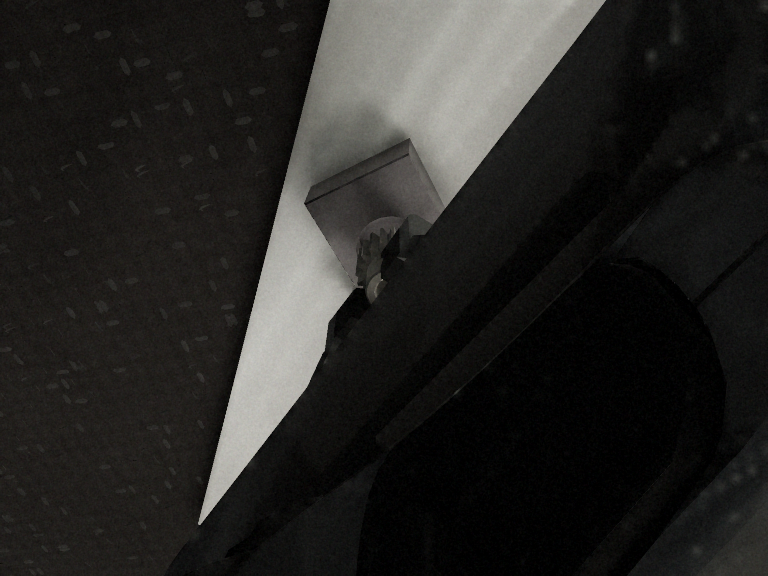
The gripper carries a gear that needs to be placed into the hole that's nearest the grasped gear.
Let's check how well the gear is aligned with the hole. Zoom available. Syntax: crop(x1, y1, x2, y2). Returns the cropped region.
crop(340, 160, 510, 330)
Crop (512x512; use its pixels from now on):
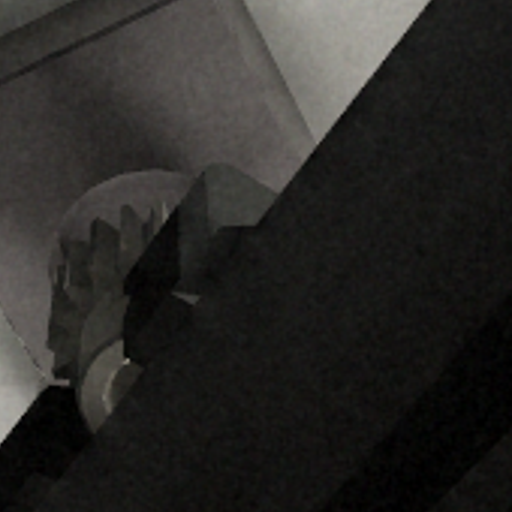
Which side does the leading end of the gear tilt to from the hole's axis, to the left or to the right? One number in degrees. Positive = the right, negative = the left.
-2
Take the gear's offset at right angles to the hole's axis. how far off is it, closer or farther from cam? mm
closer, 2.6 mm
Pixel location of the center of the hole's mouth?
(156, 270)
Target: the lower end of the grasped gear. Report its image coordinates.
(159, 297)
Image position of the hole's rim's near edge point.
(165, 170)
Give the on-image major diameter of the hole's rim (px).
218
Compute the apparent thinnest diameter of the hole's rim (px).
193
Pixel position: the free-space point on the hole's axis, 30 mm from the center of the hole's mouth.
(144, 408)
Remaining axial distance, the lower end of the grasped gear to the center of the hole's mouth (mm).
11.3 mm
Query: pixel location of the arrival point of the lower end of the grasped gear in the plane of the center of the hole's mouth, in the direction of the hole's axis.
(163, 249)
